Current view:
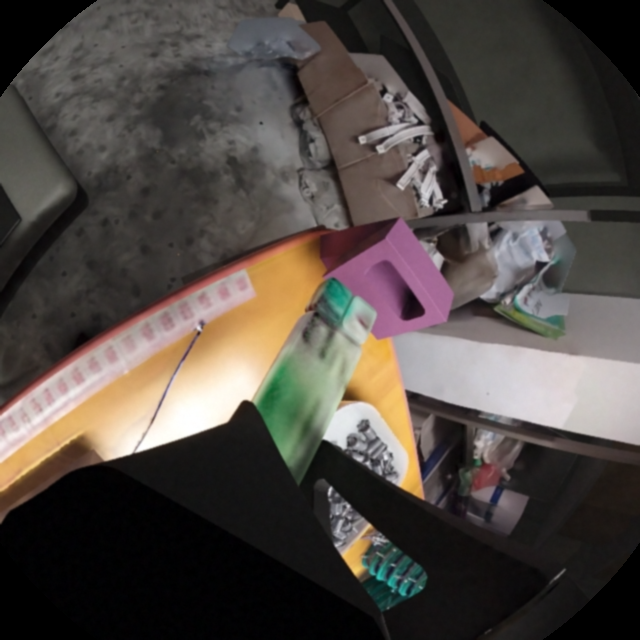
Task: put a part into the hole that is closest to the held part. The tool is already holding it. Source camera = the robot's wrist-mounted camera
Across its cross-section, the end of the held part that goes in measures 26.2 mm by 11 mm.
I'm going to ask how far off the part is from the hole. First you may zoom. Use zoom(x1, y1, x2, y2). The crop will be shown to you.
zoom(160, 170, 480, 490)
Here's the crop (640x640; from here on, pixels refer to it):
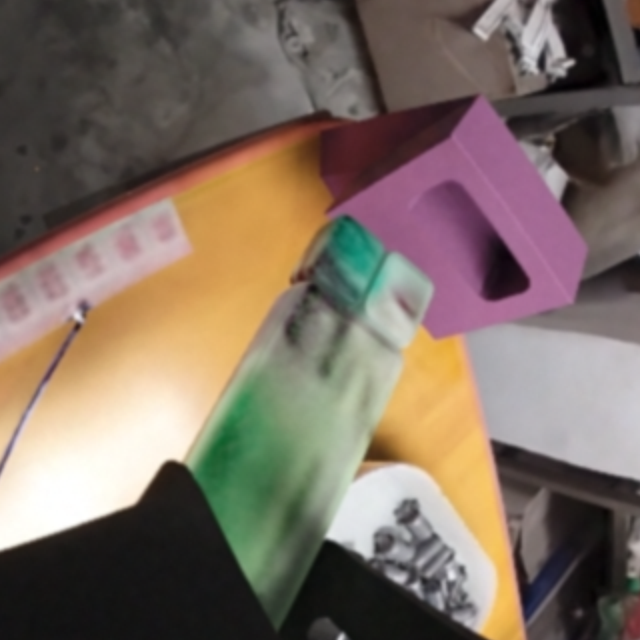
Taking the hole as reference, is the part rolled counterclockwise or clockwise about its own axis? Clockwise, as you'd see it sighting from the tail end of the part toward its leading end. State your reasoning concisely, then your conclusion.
Across its leading end, its midline runs from [337, 215] to [424, 287]
Matched to the hole, that would run from [339, 214] to [422, 288]
So it's rolled about 3° counterclockwise
Answer: Counterclockwise
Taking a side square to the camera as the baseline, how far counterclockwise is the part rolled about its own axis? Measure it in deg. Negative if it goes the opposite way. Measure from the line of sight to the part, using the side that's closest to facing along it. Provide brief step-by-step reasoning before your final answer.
Across its leading end, its midline runs from [337, 215] to [424, 287]
Square to the camera, that would run from [328, 226] to [435, 279]
So it's rolled about 23° clockwise
Answer: -23
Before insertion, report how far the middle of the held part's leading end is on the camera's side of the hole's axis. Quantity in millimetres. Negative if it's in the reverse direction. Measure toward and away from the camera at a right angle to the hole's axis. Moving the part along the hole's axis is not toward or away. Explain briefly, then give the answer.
Leading end at [382, 252], hole at [471, 245]
Gap along the axis ≈ 10.5 mm
Pushed straight in, it lands at [403, 223]
Its miss has a component of 17.7 px away from the camera
Scale that way ≈ 3.38 px/mm
Offset = 17.7 / 3.38 = 5.2 mm
Answer: -5.2
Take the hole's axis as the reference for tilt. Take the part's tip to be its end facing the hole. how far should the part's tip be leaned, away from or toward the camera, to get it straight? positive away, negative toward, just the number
+8°
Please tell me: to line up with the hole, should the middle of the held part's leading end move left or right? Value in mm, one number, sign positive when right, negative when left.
14.9
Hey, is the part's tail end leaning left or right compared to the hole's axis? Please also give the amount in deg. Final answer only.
Right, 7°
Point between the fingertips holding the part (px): [235, 531]
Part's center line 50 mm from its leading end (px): [269, 475]
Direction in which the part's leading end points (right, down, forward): [0.43, -0.79, 0.45]
